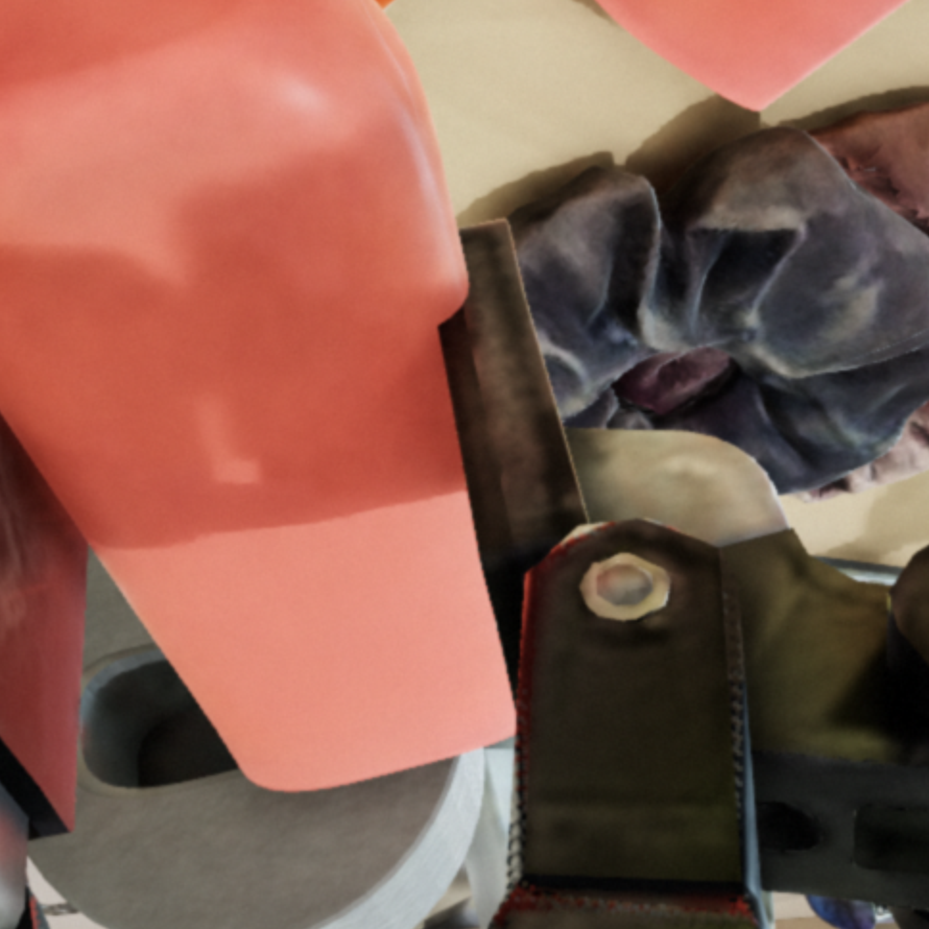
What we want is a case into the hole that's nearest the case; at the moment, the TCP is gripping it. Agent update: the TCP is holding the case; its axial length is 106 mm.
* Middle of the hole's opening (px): [223, 701]
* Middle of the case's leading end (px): [395, 697]
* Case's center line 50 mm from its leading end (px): [305, 496]
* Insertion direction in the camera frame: [0.17, 0.42, 0.89]
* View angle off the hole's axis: 22°
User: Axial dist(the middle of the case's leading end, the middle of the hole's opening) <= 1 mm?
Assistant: No
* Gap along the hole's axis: 20 mm
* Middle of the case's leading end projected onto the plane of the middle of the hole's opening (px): [414, 741]
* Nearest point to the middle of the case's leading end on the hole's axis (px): [186, 655]
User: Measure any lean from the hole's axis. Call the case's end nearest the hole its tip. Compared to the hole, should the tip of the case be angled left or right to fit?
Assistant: Left.
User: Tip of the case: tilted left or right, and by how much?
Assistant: Right by 2°
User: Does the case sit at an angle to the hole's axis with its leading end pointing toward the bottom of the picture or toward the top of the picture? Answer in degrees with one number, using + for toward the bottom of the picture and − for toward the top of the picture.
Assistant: +5
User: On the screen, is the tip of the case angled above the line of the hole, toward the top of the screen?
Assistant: No
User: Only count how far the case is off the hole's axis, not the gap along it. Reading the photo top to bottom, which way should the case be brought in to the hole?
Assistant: Toward the top
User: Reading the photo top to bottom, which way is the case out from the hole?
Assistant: Toward the bottom
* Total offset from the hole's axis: 28 mm
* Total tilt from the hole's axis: 6°
